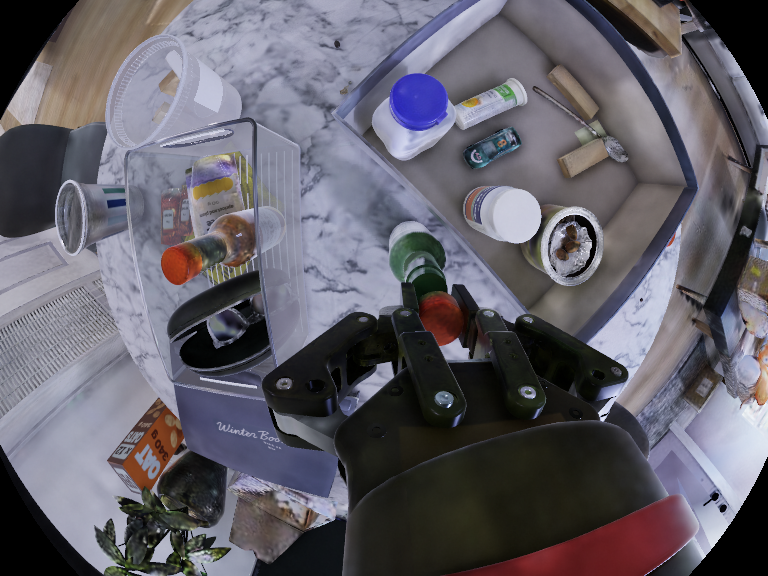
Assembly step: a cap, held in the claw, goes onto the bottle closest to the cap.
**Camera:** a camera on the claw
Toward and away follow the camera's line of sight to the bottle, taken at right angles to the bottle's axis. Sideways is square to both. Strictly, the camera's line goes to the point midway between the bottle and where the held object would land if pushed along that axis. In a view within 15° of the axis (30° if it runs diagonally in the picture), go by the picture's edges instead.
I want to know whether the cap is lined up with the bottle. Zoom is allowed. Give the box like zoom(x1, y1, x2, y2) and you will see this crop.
zoom(350, 240, 480, 370)
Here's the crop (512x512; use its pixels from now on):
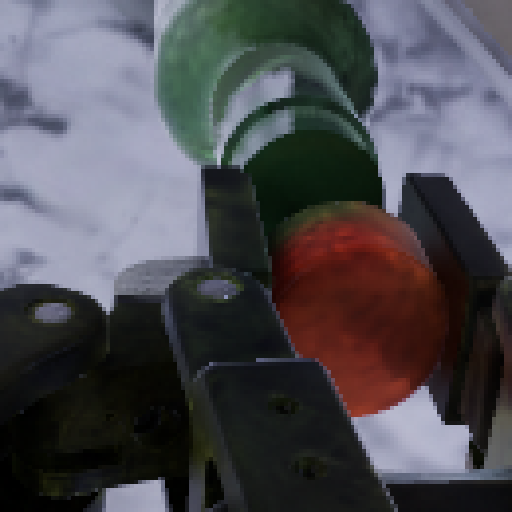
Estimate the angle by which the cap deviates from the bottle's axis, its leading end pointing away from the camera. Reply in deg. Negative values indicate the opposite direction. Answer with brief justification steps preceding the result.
Leading end at (337, 284)
10 mm back along its center line: (349, 320)
If it were straight, that would be at (347, 314)
The difference has a component of 6.1 px away from the camera
At about 6.76 px/mm, that's 6.1 / 6.76 = 0.9 mm
Its tail end leans asin(0.9 / 10) = 5° that way, so its leading end points toward the camera
Answer: -5
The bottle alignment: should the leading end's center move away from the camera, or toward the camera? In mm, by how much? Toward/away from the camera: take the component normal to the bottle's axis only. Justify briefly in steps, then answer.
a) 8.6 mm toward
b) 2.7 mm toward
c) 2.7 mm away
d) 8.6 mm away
Leading end at (337, 284), bottle at (309, 204)
Gap along the axis ≈ 10.8 mm
Pushed straight on, it lands at (327, 255)
Its miss has a component of 54.2 px away from the camera
Scale that way ≈ 6.3 px/mm
Offset = 54.2 / 6.3 = 8.6 mm
Answer: a
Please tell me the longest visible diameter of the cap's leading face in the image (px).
184 px
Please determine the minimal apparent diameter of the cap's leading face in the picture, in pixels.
159 px
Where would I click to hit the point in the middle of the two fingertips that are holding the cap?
(319, 230)
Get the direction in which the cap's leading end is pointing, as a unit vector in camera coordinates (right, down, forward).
[-0.01, -0.40, 0.92]
